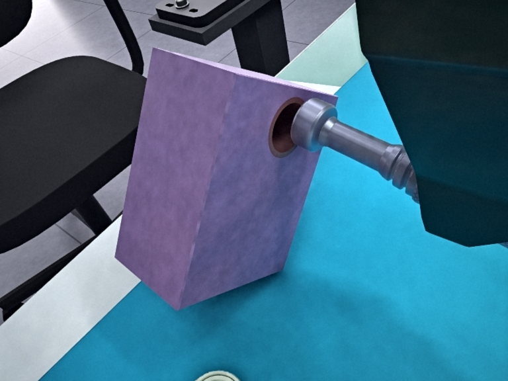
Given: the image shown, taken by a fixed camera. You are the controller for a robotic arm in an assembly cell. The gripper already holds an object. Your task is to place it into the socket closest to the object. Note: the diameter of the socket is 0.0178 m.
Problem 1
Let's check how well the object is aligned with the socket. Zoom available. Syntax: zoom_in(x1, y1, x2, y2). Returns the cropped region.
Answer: zoom_in(220, 40, 460, 280)
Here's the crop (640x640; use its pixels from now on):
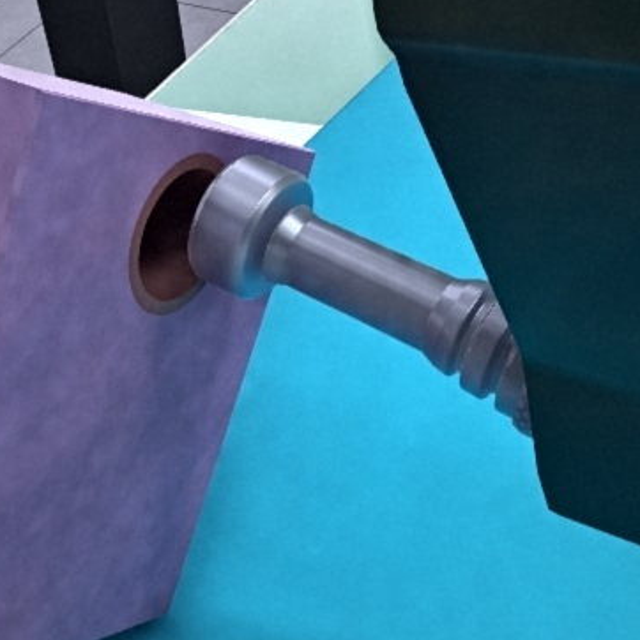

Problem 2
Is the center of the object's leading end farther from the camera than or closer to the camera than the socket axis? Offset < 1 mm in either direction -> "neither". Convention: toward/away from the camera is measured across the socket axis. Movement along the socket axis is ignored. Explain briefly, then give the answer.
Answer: Leading end at (224, 215), socket at (183, 236)
Gap along the axis ≈ 2.5 mm
Pushed straight in, it lands at (209, 210)
Its miss has a component of 15.2 px farther from the camera
Scale that way ≈ 4.15 px/mm
Offset = 15.2 / 4.15 = 3.7 mm
Final answer: farther

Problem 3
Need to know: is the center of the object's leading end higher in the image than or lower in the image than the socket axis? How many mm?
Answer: 4.3 mm higher

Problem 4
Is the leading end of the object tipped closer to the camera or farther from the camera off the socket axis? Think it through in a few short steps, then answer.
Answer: Leading end at (224, 215)
30 mm back along its center line: (433, 312)
If it were straight, that would be at (435, 291)
The difference has a component of 8.1 px farther from the camera
At about 3.07 px/mm, that's 8.1 / 3.07 = 2.6 mm
Its rear end leans asin(2.6 / 30) = 5° that way, so its leading end points closer to the camera
Final answer: closer

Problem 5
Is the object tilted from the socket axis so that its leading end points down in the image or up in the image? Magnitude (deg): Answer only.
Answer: 4 deg up

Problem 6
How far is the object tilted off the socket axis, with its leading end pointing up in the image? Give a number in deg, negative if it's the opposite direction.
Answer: 4

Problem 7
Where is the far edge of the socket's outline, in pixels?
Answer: (217, 247)

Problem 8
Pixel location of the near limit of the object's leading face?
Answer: (195, 204)

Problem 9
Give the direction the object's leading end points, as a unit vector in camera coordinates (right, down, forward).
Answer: [-0.76, -0.46, 0.47]
